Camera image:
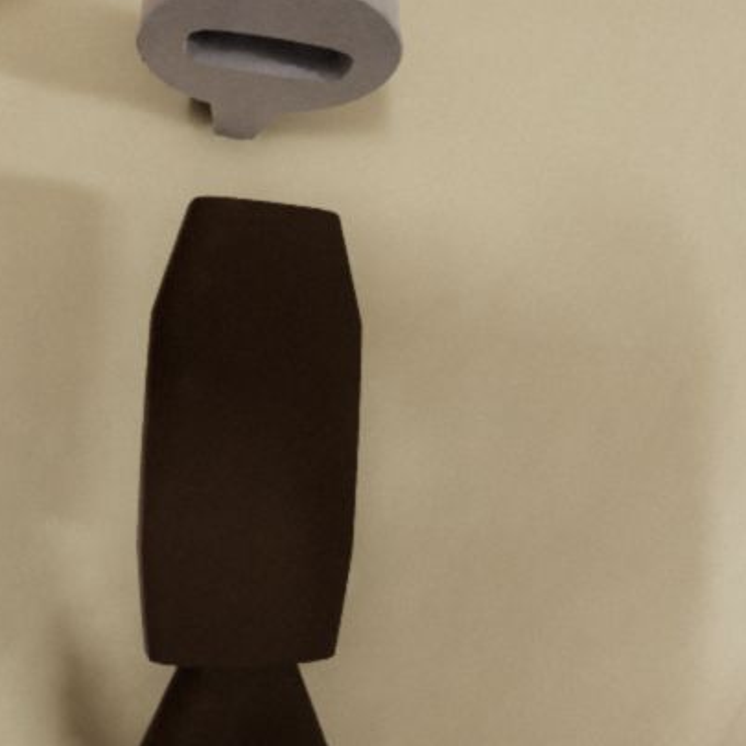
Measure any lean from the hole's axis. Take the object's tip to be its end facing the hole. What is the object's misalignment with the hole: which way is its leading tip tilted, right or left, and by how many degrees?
Left, 2 degrees
